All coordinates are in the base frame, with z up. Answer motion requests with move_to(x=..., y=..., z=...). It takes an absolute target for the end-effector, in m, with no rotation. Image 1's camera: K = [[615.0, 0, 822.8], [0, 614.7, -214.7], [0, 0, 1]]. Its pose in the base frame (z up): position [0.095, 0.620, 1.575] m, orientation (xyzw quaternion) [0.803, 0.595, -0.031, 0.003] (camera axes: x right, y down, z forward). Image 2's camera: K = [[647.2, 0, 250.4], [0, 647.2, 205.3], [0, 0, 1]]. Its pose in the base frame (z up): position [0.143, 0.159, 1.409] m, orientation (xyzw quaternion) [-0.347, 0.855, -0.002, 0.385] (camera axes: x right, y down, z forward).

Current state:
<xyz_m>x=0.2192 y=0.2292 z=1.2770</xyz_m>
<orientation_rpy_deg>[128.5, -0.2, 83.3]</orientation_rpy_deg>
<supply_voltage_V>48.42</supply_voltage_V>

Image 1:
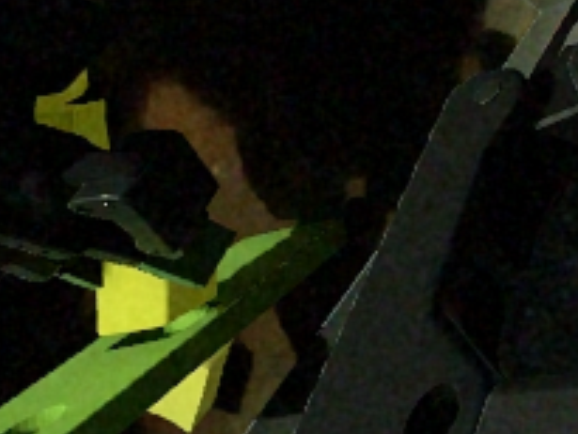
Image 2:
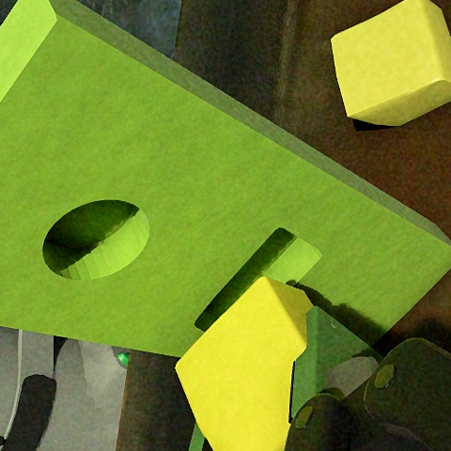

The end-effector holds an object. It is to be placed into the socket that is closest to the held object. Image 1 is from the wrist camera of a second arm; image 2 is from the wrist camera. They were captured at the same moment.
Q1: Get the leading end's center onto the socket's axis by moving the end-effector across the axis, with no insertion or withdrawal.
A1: move_to(x=0.2188, y=0.2223, z=1.2701)
